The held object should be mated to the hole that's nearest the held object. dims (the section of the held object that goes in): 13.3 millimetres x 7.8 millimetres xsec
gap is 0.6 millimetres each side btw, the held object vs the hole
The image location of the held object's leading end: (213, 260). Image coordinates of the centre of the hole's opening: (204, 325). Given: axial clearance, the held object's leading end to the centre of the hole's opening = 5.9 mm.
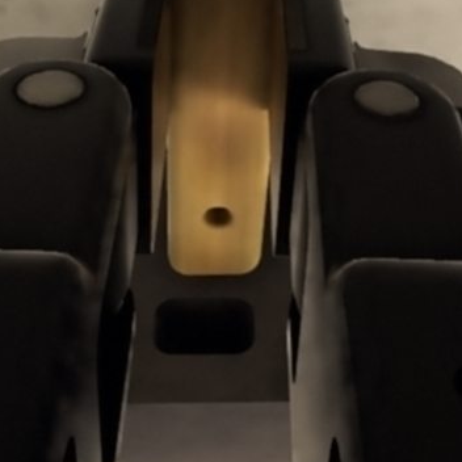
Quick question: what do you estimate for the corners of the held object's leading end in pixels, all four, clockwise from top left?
(171, 241), (253, 240), (257, 279), (171, 281)

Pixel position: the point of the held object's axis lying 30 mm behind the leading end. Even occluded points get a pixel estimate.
(221, 100)

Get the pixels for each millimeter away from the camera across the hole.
6.3

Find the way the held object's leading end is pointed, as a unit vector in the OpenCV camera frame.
[-0.06, 0.82, 0.57]

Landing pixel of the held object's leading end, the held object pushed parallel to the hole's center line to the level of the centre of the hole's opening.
(213, 283)

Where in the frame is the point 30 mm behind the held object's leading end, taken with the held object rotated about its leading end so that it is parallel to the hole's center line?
(215, 116)

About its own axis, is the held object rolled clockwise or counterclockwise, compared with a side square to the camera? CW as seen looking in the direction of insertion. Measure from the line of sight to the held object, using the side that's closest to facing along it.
counterclockwise

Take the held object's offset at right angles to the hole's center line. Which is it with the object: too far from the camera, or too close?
Too far from the camera, 7 mm.

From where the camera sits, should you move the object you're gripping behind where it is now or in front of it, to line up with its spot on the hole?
In front

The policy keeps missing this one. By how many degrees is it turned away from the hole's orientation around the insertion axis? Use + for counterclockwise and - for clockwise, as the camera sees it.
2°

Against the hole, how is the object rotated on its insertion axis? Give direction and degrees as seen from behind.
Anticlockwise 2°

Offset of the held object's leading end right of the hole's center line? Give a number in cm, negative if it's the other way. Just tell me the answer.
0.1

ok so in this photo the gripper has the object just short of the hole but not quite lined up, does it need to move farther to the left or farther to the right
farther to the left

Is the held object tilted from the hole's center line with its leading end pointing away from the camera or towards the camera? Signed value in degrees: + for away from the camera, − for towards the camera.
-6

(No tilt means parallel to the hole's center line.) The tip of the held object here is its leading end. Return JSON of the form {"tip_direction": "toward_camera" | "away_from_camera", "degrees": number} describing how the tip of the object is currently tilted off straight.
{"tip_direction": "toward_camera", "degrees": 6}

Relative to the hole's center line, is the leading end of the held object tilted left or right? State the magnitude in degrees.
left, 1°

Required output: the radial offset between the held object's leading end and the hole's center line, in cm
0.7 cm
